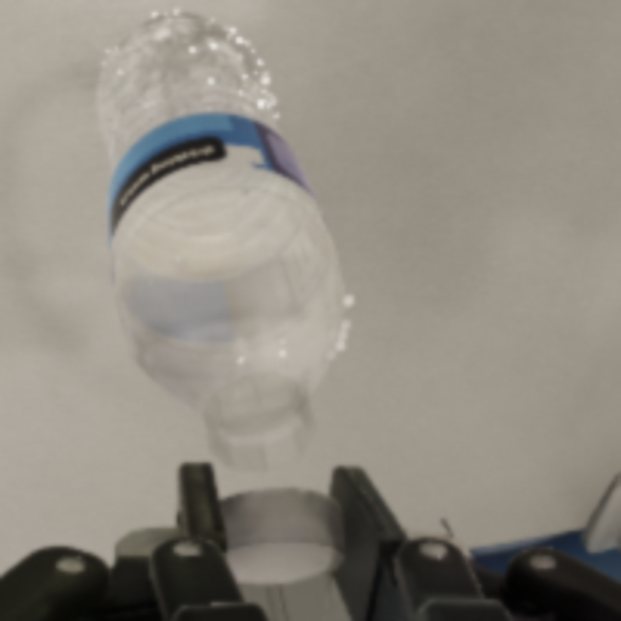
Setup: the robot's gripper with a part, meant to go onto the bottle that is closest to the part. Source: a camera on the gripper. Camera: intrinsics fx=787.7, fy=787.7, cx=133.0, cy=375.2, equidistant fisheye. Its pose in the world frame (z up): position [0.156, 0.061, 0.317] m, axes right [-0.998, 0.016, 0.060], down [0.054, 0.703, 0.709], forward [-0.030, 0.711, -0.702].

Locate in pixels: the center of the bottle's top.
[263, 440]
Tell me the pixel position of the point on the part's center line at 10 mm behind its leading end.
[274, 557]
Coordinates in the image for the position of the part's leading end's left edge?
[203, 517]
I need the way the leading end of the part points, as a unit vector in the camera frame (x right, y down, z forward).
[0.03, -0.86, 0.51]
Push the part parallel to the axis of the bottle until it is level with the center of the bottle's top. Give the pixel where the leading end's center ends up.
[259, 450]
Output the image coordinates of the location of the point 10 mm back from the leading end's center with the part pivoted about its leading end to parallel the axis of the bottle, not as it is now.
[280, 552]
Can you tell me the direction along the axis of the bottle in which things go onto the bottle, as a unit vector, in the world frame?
[0.00, 0.00, -1.00]
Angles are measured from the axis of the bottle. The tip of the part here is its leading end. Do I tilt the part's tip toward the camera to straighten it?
No.
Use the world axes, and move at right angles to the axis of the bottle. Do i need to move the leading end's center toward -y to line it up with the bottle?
yes
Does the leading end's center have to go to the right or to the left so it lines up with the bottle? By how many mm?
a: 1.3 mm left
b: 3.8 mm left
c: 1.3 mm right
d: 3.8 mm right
c
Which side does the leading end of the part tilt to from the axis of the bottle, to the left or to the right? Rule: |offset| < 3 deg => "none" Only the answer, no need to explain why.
right
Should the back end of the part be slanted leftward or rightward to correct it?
It should be slanted rightward.
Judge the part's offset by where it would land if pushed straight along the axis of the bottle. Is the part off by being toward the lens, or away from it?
Away from the lens, 3.3 mm.
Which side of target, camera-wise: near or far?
Far.
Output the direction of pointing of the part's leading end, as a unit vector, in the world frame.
[-0.09, -0.24, -0.97]
